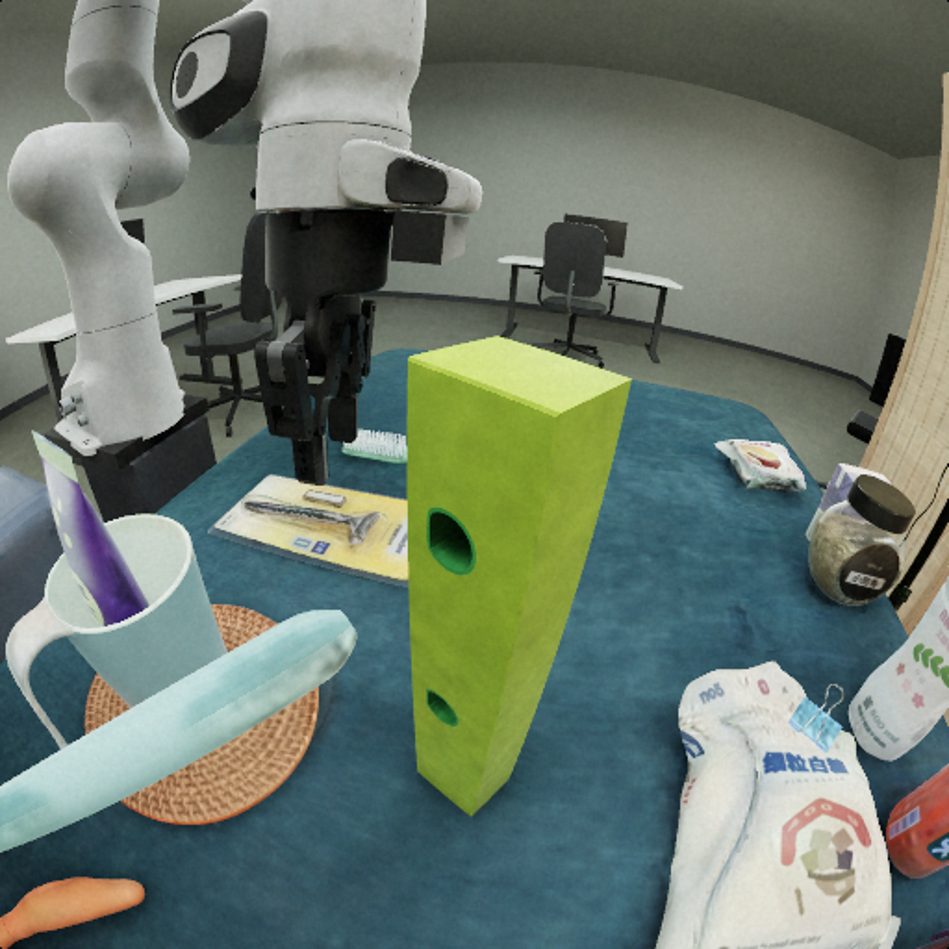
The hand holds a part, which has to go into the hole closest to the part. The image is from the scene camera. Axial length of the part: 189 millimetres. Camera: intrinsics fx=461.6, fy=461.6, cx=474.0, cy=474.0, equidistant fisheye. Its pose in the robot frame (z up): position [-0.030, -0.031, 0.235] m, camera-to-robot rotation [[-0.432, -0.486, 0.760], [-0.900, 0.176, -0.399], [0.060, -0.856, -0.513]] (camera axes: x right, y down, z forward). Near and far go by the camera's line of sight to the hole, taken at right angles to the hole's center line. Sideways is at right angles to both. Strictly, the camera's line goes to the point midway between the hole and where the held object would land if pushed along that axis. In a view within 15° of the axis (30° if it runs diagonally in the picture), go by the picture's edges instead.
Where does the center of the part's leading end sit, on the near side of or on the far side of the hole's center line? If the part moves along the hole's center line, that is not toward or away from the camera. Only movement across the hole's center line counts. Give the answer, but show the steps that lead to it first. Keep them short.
Leading end at (348, 624), hole at (447, 542)
Gap along the axis ≈ 29.7 mm
Pushed straight in, it lands at (449, 559)
Its miss has a component of 7.7 px to the far side
Scale that way ≈ 2.38 px/mm
Offset = 7.7 / 2.38 = 3.2 mm
Final answer: far side
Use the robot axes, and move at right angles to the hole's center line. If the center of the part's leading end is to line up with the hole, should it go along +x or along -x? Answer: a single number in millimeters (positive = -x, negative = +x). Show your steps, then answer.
Move toward the bottom of the picture ≈ -3.6 mm, along [-0.72, -0.30, -0.62]
Move to the far side ≈ -3.2 mm, along [0.57, 0.24, -0.78]
x: -3.6 × -0.72 + -3.2 × 0.57 = 0.8 mm
Final answer: -0.8
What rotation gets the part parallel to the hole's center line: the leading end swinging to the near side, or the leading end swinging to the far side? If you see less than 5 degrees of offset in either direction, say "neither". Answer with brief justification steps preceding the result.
If it were straight, the part would be seen about 71° from end-on
It's seen about 82° from end-on
Its rear end leans 82 - 71 = 11° to the far side, so its leading end points to the near side
Final answer: far side
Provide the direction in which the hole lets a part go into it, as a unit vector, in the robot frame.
[0.39, -0.92, 0.00]
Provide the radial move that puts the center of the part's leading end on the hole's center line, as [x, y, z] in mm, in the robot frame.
[0.7, 0.3, 4.8]
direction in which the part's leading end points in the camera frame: [0.74, -0.42, 0.52]
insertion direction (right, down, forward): [0.66, -0.35, 0.66]
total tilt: 10 degrees
